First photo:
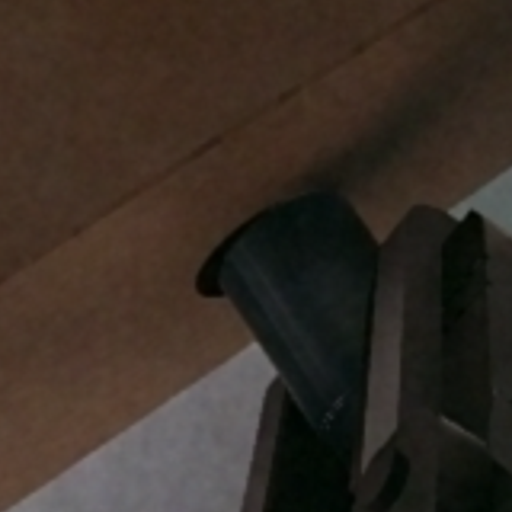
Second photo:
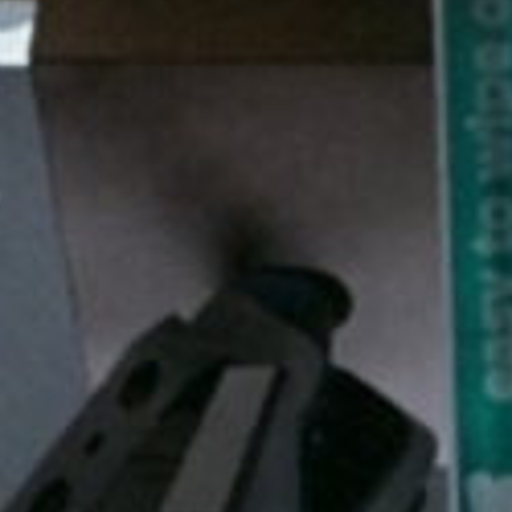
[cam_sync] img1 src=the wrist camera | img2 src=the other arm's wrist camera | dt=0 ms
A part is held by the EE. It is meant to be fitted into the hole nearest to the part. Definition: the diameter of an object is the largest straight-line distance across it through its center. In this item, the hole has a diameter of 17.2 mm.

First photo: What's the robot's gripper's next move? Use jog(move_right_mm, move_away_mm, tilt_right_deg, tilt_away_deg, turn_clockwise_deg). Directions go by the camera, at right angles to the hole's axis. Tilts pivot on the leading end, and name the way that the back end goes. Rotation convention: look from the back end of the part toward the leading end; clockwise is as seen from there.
jog(-1.8, 1.6, 0, 6, 0)
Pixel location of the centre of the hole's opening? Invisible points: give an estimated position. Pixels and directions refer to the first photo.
(265, 244)
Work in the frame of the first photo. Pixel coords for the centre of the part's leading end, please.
(284, 242)
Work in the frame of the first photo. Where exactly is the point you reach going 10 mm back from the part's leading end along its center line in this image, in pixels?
(335, 317)
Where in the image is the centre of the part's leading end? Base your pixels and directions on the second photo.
(274, 308)
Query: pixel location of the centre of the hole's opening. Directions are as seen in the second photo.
(288, 305)
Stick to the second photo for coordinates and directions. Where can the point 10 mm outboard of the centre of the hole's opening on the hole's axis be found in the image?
(288, 368)
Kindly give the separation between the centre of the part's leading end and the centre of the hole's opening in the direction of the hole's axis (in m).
0.0016
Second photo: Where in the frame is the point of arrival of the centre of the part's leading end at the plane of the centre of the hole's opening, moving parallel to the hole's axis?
(274, 298)
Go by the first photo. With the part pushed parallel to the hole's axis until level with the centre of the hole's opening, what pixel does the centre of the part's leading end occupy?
(275, 230)
